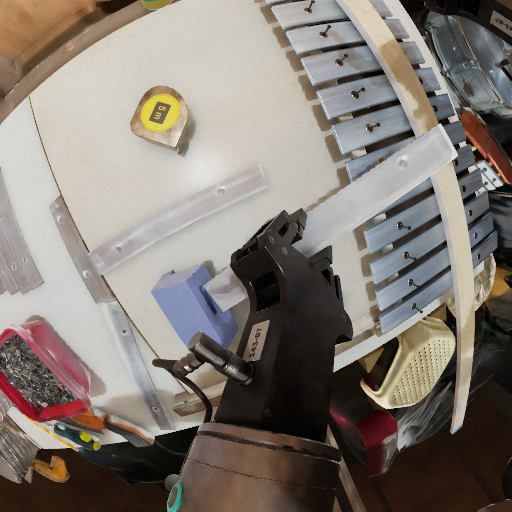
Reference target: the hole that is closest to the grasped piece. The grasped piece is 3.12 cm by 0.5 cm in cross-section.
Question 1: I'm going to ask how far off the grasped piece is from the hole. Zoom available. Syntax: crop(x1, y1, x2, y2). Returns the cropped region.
crop(160, 240, 260, 340)
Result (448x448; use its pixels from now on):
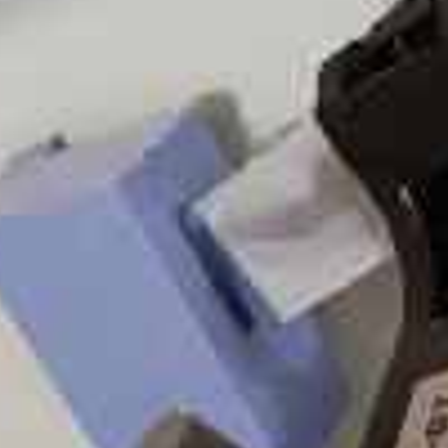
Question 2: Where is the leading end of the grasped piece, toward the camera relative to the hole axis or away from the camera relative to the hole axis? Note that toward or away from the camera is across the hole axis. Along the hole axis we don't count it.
Away
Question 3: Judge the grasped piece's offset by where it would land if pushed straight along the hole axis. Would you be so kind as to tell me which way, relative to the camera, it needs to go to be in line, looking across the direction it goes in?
Toward the camera
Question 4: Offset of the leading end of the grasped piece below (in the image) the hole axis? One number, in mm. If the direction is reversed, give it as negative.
-1
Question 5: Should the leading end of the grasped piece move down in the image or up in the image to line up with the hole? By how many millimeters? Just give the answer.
1 mm down
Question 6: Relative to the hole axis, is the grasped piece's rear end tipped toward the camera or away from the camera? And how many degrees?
3° toward
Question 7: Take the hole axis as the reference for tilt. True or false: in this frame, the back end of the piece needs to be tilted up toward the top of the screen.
False
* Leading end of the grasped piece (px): [239, 262]
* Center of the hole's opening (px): [215, 270]
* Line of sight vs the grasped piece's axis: 53°
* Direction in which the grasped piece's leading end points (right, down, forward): [-0.75, 0.51, 0.41]
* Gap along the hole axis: 4 mm
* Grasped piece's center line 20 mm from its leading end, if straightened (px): [317, 243]
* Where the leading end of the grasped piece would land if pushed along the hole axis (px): [225, 265]
